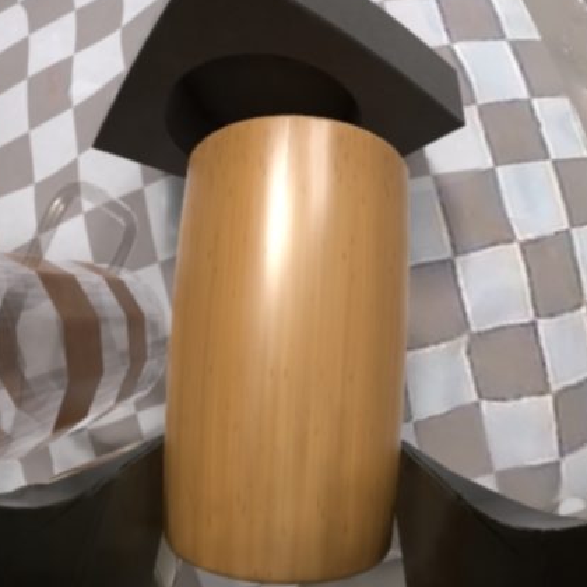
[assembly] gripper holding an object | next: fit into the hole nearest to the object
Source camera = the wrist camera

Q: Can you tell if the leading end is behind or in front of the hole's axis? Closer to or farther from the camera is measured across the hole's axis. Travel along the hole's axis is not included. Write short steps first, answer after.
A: Leading end at x=298, y=170, hole at x=262, y=127
Gap along the axis ≈ 22.6 mm
Pushed straight in, it lands at x=303, y=122
Its miss has a component of 10.2 px toward the viewer
Scale that way ≈ 1.79 px/mm
Offset = 10.2 / 1.79 = 5.7 mm
Answer: in front

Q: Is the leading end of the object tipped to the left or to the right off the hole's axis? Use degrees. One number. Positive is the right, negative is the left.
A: -2

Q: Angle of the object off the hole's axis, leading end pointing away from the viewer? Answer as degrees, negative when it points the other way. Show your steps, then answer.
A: If it were straight, the object would be seen about 53° from end-on
It's seen about 63° from end-on
Its back end leans 63 - 53 = 10° away from the viewer, so its leading end points toward the viewer
Answer: -10

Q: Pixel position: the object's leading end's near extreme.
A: x=313, y=113

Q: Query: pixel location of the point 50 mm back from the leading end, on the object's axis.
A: x=289, y=318

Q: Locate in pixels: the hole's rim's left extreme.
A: x=164, y=121

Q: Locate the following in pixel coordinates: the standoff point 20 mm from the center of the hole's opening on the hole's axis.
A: x=255, y=169

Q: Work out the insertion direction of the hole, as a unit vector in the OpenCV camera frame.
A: [0.08, -0.98, 0.17]

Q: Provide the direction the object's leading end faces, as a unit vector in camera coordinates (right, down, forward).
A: [0.06, -1.00, 0.00]

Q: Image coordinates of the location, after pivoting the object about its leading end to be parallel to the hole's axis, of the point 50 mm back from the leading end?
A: x=285, y=310

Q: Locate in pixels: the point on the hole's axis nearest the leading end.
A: x=254, y=175

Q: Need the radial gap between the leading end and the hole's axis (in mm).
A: 15.5 mm
